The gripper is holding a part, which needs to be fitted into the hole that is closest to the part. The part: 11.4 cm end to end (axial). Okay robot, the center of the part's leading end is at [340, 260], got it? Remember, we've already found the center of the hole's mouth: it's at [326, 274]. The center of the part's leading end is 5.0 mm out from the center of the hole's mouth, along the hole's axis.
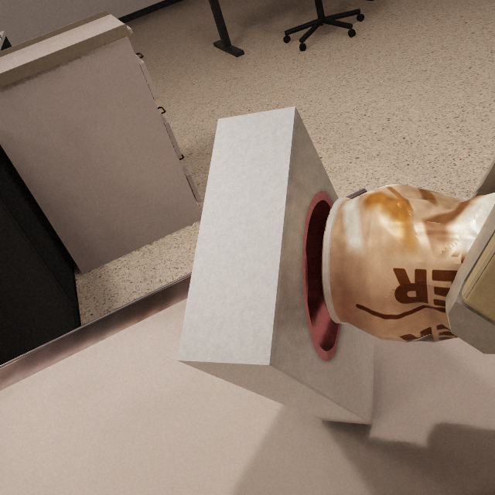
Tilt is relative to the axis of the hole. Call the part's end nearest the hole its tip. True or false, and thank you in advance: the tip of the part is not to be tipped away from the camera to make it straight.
True
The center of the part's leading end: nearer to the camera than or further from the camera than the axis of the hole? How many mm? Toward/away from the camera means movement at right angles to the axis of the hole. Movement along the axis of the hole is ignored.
5 mm further
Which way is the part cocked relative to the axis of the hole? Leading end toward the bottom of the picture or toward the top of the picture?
up
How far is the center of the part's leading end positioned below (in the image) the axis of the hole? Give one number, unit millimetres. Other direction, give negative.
-6
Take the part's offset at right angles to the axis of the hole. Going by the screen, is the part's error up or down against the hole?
The error is up on the screen.
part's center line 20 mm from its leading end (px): [386, 261]
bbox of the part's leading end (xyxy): [320, 197, 355, 323]
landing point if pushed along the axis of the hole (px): [329, 260]
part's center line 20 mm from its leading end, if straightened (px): [387, 258]
